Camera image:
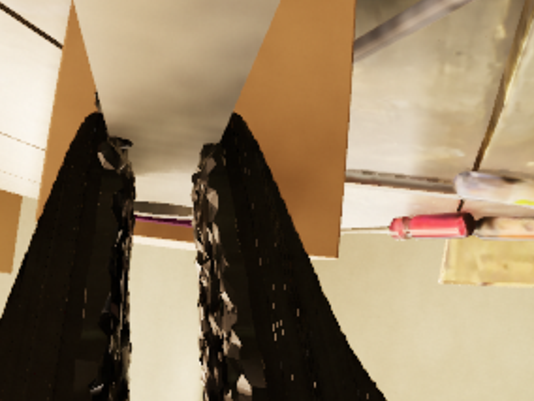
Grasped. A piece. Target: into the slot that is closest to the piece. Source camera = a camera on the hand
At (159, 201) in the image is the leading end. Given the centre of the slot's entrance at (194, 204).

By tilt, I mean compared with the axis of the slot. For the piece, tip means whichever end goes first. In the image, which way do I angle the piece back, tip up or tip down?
Tip up
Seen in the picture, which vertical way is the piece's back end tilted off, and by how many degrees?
Up, 3°
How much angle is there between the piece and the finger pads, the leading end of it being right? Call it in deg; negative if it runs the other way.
-1
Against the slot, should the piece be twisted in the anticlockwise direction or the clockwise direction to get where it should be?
clockwise
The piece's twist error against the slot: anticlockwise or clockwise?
The twist error is anticlockwise.
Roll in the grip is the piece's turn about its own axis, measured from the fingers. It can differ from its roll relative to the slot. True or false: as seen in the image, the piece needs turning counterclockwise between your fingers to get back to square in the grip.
True
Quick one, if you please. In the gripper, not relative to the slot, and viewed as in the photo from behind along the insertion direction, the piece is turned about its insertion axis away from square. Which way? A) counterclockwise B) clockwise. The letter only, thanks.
B
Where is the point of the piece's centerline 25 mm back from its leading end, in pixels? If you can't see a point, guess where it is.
(161, 175)
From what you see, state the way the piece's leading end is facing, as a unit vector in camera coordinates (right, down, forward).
[-0.08, 0.27, 0.96]
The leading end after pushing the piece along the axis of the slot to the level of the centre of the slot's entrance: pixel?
(159, 203)
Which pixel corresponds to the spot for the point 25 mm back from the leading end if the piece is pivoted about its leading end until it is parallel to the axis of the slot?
(160, 185)
